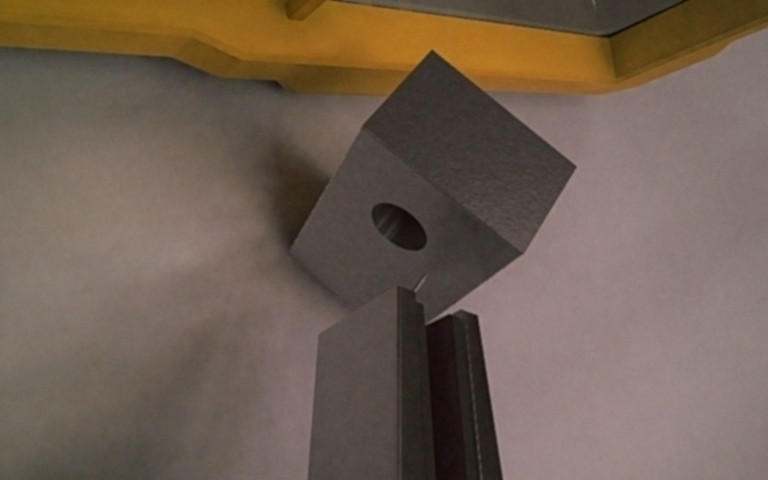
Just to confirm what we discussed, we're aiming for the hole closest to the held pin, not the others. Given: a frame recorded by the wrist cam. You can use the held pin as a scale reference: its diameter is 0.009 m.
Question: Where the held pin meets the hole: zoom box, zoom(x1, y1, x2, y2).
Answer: zoom(310, 130, 550, 370)
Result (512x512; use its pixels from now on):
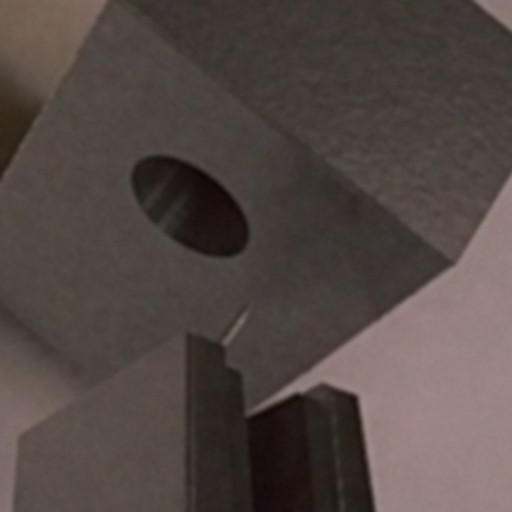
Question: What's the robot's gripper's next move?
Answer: Tilt the held pin's tail end 4 degrees towards the camera, pivoting on its leading end. Shift the held pin 9.9 mm left and 5.9 mm towards the camera. Then slide it straight in.
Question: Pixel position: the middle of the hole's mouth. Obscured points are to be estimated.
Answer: (189, 207)
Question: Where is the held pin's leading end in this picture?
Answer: (253, 301)
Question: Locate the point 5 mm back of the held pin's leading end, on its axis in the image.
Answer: (225, 339)
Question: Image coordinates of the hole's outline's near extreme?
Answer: (210, 174)
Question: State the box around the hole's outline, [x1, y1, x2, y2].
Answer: [130, 154, 249, 258]
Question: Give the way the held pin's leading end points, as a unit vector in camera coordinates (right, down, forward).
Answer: [0.55, -0.70, 0.45]
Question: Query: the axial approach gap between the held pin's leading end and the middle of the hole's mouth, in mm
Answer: 0.4 mm
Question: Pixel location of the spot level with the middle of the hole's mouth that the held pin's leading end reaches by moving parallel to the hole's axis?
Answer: (255, 297)
